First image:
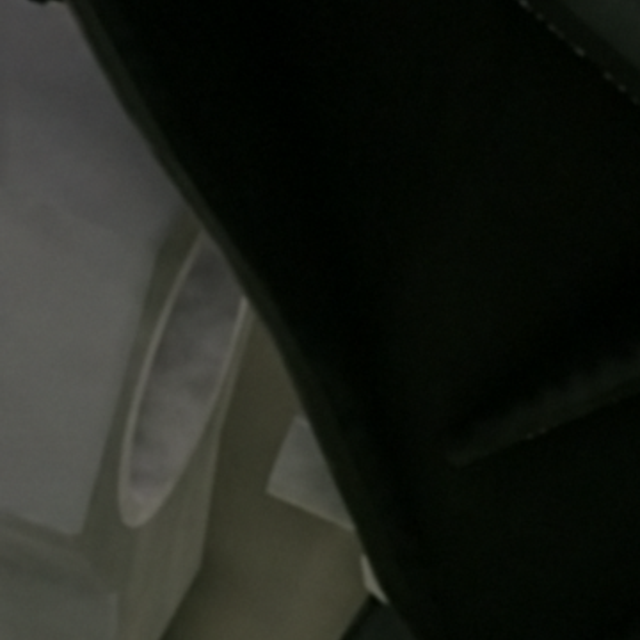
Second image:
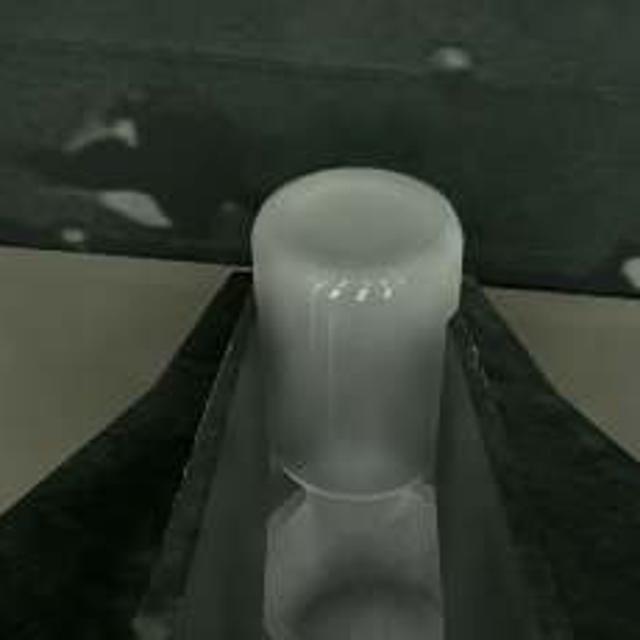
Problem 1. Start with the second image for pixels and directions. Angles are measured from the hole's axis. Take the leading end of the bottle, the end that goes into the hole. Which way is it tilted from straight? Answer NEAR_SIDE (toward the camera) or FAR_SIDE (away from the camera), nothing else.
NEAR_SIDE
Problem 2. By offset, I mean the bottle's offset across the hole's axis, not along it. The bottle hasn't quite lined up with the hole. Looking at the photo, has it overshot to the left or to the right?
It has overshot to the left.
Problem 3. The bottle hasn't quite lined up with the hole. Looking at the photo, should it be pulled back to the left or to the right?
It should be pulled back to the right.
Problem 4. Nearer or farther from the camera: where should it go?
nearer
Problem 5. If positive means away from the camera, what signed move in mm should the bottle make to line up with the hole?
-5.0 mm
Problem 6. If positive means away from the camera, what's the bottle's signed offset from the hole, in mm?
+5.0 mm
